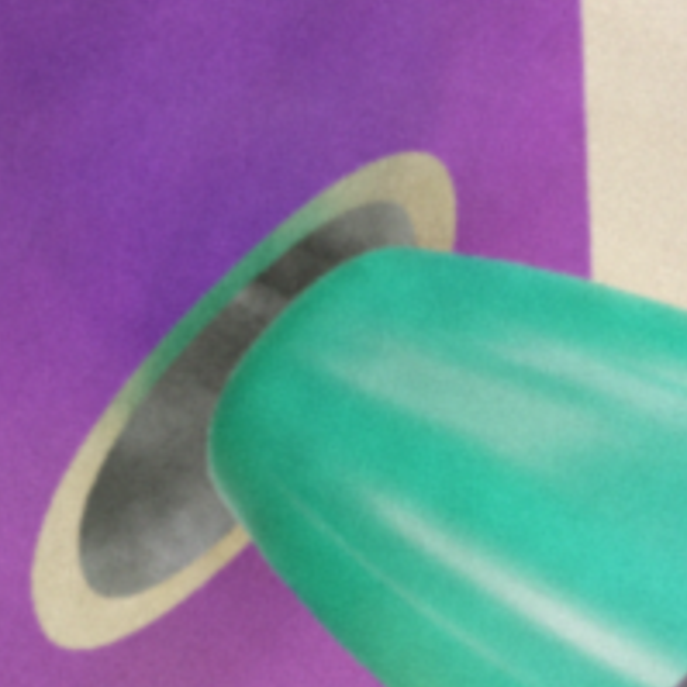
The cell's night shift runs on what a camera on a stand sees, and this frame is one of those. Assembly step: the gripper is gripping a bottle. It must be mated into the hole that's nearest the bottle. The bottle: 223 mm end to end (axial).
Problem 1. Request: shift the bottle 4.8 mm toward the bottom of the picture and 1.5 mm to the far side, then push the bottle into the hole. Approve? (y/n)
No. Swing the bottle's rear end 3.4° to the near side, pivoting on its leading end. Then make that move, and guide it straight in.
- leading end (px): (282, 349)
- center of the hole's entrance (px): (253, 398)
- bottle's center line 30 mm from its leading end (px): (573, 520)
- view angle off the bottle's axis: 64.7°
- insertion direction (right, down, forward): [-0.76, -0.46, 0.46]
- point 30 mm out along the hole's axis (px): (535, 564)
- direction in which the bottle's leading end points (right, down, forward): [-0.78, -0.48, 0.41]
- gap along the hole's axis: 0.8 mm
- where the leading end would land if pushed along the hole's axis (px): (274, 344)
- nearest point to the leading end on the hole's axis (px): (260, 403)
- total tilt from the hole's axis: 3.4°
